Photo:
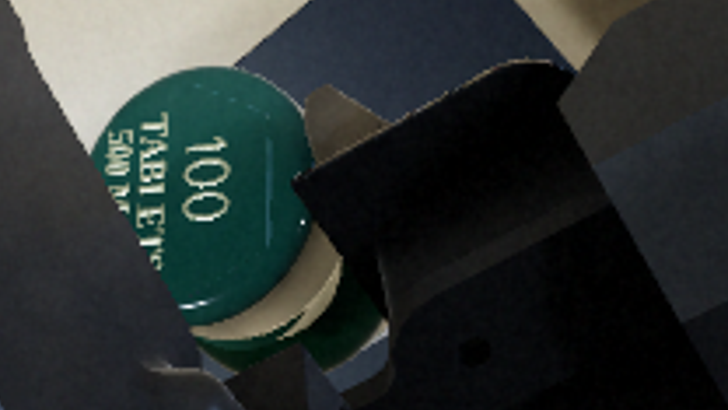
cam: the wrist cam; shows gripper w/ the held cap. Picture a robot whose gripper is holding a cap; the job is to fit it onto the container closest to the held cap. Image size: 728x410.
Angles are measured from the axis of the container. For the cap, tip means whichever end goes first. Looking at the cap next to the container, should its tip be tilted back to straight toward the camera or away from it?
Its tip should be tilted back away from the camera.
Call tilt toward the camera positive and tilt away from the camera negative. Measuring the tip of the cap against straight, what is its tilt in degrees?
+5°
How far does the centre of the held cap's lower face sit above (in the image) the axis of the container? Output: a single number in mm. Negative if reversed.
8.5
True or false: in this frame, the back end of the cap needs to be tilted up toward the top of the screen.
False
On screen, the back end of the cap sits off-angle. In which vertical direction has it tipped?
Up
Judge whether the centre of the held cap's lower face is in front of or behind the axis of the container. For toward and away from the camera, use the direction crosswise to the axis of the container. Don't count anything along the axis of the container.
in front
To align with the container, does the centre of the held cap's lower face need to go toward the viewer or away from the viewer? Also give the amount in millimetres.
away, 11.7 mm
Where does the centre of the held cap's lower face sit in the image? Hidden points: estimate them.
(237, 215)
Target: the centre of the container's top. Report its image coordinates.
(236, 265)
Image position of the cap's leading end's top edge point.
(233, 99)
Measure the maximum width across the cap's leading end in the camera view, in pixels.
249 px
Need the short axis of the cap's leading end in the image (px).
218 px
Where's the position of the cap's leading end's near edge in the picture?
(353, 194)
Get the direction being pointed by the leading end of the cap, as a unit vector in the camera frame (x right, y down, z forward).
[0.37, 0.34, 0.86]
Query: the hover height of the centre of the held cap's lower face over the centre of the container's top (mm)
31.2 mm
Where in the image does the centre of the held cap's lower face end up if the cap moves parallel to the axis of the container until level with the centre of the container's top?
(289, 210)
